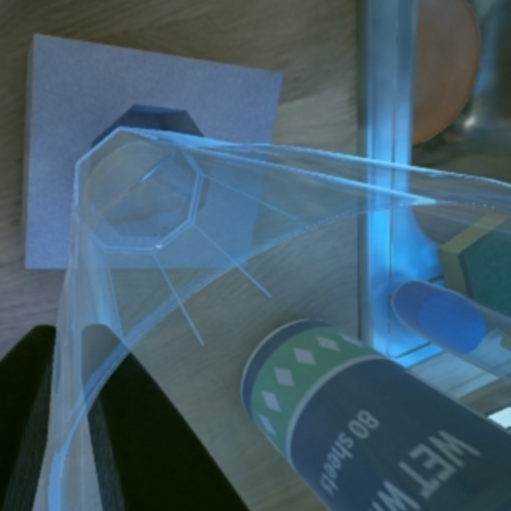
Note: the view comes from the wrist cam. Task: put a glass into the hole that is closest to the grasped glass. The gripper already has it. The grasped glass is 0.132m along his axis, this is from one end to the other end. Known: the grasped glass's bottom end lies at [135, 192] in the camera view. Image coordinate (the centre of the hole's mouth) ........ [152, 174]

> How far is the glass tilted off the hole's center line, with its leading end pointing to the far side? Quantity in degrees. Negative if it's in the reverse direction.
3

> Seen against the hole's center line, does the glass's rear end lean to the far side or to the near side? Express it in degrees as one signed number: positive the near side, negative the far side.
3

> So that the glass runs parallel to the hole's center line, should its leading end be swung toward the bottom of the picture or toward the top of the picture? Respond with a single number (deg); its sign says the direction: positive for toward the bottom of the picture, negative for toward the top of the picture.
9

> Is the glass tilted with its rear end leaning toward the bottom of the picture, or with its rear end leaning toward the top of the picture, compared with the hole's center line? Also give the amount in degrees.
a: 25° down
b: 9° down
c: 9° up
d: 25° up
b

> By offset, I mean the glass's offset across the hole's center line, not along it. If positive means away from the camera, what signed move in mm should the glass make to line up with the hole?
+9 mm

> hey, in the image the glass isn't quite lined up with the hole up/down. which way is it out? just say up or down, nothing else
down

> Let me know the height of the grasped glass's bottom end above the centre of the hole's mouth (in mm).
12 mm

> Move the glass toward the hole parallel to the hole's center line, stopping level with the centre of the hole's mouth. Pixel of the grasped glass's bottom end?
[127, 188]

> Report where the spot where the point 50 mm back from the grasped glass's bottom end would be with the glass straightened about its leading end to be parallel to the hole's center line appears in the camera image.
[184, 216]
